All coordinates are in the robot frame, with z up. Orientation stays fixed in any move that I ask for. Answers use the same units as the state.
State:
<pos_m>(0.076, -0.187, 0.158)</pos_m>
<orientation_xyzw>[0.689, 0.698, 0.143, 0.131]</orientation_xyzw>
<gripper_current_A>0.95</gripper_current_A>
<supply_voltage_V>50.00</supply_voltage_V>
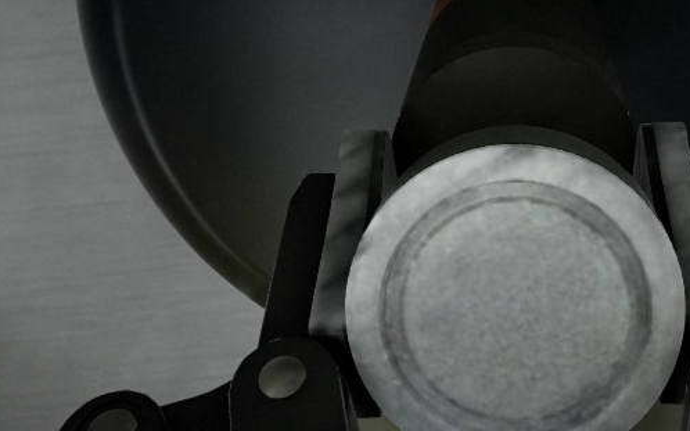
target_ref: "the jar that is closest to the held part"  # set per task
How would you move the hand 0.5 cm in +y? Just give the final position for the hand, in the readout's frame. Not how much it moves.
(0.076, -0.182, 0.158)
